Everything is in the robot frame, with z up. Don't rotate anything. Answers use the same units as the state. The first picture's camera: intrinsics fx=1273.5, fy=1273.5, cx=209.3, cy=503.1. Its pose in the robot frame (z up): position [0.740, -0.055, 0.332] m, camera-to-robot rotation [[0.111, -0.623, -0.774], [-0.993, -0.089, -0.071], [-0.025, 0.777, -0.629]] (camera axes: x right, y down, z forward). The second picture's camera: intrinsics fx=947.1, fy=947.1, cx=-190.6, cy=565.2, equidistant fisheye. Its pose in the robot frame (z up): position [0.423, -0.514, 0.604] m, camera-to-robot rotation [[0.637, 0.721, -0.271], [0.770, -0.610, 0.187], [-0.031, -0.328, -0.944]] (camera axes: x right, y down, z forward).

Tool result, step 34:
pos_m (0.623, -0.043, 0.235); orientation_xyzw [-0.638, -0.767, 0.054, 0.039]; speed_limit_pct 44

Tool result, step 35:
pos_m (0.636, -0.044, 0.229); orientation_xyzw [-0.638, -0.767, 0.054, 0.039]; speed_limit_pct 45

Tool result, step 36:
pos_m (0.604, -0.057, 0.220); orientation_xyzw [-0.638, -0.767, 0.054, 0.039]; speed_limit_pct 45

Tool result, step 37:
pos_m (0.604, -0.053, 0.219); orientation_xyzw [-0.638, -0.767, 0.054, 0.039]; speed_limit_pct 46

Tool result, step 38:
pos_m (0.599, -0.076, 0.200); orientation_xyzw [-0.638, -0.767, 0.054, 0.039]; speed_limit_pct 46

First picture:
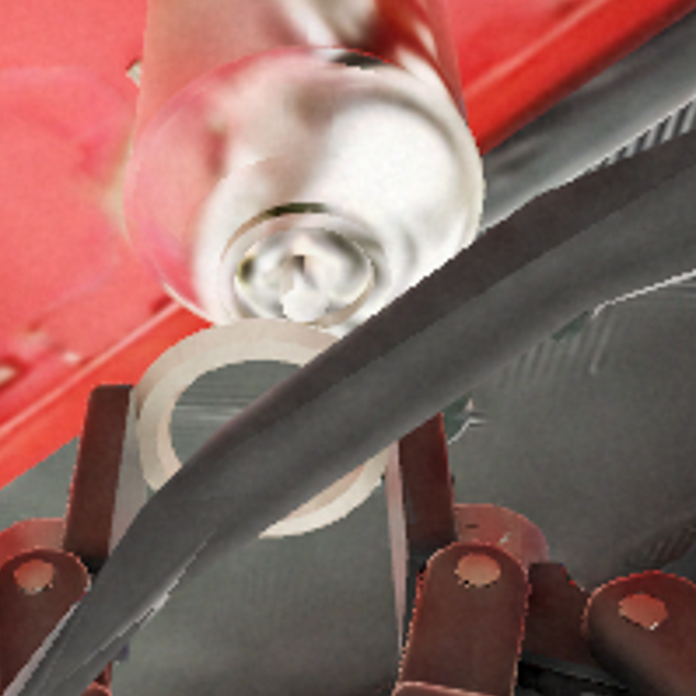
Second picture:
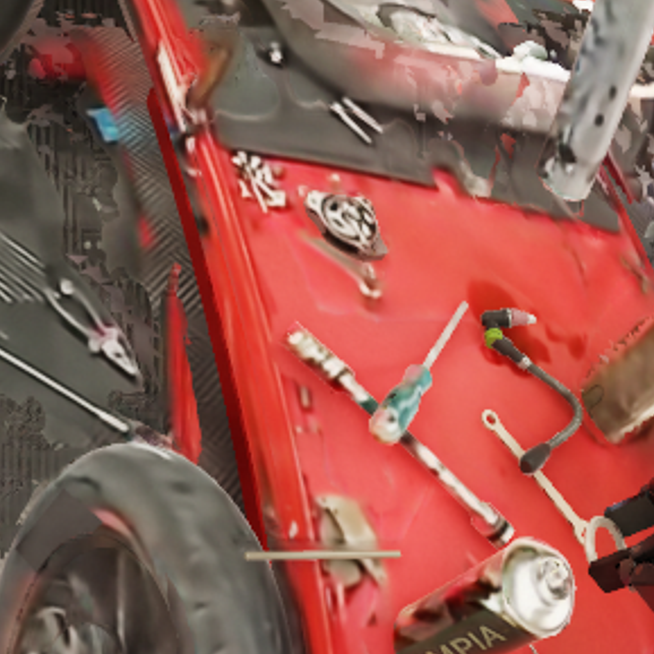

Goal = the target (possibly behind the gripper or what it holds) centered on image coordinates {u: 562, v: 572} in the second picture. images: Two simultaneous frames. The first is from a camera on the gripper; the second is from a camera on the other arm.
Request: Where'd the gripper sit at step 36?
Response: (0.604, -0.057, 0.220)

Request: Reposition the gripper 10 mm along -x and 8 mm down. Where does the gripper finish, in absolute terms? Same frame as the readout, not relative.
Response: (0.589, -0.076, 0.192)

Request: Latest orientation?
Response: [-0.638, -0.767, 0.054, 0.039]
